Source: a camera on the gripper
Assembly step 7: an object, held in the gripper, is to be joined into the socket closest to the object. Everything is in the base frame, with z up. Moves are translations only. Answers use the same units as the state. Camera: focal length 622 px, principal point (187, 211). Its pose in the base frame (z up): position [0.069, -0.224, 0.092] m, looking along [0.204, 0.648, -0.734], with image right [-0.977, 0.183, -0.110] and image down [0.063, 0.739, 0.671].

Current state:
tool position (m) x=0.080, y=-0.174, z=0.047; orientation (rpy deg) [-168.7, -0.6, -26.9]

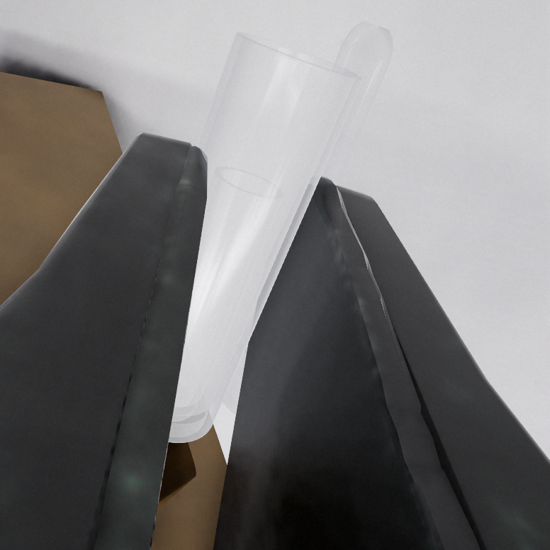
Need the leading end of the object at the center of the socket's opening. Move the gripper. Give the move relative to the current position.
x=0.008, y=0.013, z=0.001

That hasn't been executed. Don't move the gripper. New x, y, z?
x=0.080, y=-0.174, z=0.047
